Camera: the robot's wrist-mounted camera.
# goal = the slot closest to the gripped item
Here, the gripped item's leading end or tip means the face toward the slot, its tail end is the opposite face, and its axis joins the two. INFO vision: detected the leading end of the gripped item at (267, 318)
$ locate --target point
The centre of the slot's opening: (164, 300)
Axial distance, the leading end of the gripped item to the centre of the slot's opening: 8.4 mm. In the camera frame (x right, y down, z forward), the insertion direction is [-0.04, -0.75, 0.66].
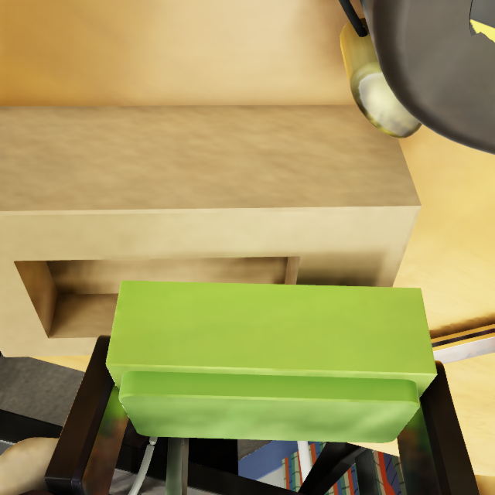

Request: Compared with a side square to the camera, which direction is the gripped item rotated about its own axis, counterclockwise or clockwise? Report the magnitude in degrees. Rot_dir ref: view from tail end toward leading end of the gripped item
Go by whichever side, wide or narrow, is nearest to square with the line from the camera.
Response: 1.5 degrees clockwise
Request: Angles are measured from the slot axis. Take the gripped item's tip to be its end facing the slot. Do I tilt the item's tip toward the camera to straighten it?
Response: No.
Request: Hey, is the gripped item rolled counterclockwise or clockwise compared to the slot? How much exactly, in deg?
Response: 1.0 degrees counterclockwise
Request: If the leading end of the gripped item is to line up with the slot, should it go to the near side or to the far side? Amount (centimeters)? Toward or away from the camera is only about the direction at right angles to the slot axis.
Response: 0.4 cm to the far side
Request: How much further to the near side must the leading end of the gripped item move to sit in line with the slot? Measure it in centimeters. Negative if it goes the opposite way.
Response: -0.4
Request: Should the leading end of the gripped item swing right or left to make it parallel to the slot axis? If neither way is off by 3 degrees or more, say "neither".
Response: left
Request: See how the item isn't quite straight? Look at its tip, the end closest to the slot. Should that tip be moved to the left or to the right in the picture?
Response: Left
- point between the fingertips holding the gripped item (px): (268, 345)
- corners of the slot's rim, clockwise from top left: (11, 260), (300, 256), (289, 333), (48, 338)
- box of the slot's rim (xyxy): [11, 256, 300, 338]
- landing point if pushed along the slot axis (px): (265, 290)
